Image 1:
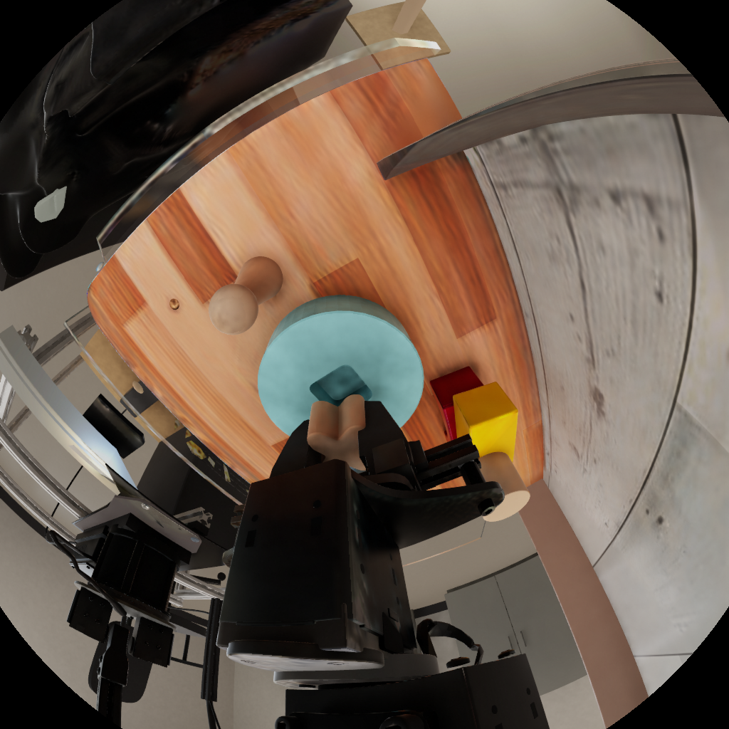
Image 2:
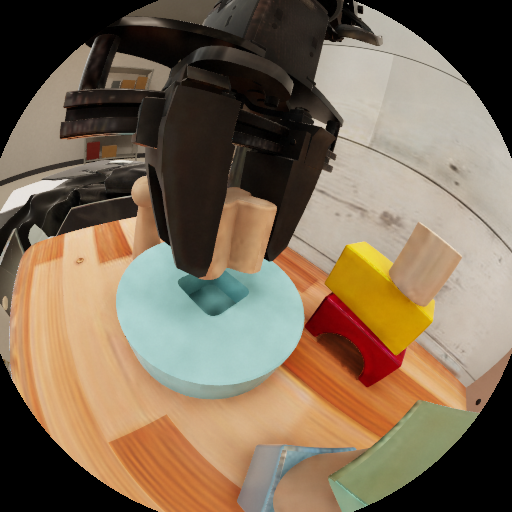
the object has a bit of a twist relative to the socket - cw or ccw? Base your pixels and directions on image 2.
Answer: cw
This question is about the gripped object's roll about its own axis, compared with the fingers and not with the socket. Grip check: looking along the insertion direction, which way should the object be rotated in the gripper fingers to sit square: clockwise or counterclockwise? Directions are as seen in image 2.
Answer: Counterclockwise
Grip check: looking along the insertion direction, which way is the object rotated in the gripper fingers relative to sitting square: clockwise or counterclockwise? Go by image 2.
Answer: Clockwise
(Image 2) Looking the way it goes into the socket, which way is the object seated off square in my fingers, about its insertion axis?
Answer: Clockwise
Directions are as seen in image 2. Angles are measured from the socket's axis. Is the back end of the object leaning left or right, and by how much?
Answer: Left, 2.8°
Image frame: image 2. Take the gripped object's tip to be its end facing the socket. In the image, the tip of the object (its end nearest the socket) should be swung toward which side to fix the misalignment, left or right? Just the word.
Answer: left
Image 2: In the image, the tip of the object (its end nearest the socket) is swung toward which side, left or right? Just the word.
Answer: right
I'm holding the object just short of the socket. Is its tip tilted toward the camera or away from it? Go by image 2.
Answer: Toward the camera.
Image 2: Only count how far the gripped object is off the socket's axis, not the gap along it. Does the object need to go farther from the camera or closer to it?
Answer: Farther from the camera, by 3 mm.
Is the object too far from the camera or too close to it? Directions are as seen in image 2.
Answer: Too close to the camera, by 3 mm.
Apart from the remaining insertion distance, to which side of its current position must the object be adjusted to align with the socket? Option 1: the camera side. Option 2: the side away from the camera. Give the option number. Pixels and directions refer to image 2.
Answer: 2
